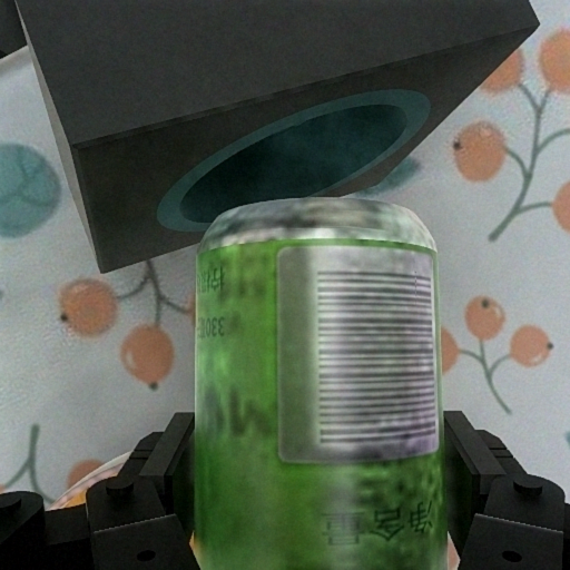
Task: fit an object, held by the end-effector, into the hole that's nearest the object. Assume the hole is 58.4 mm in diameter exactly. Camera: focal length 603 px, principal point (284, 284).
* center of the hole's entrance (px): (294, 171)
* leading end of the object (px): (315, 221)
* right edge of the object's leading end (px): (420, 217)
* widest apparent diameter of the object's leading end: 208 px
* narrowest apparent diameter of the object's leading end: 45 px
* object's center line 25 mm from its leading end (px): (316, 324)
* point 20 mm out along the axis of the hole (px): (326, 246)
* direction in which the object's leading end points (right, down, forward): [-0.01, -0.99, 0.11]
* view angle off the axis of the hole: 74°
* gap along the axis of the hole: 13 mm
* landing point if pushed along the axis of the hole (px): (295, 173)
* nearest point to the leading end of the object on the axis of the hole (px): (314, 219)
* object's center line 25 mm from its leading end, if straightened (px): (354, 316)

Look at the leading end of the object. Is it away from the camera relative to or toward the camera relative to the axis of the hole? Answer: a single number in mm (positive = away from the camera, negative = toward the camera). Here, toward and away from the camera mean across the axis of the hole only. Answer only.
3

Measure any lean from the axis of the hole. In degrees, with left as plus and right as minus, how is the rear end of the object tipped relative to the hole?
+21°
